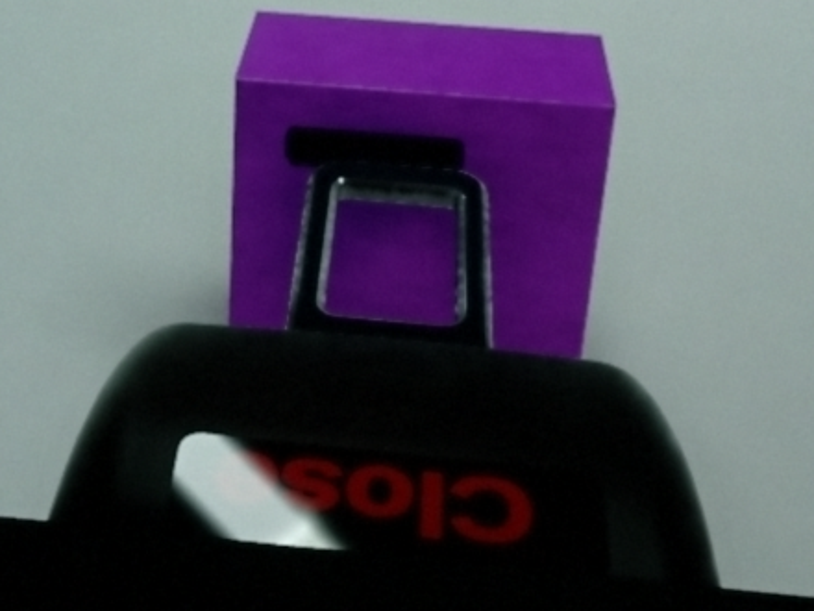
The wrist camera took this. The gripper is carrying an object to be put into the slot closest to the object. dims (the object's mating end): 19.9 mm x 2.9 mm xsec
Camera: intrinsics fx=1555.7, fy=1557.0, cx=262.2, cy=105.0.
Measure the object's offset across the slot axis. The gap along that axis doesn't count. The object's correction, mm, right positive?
-3.1 mm

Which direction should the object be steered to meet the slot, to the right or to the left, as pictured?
It should be steered to the left.

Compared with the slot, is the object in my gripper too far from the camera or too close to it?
It's too close to the camera.

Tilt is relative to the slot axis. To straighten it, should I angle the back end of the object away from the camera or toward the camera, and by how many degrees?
Toward the camera, 6 degrees
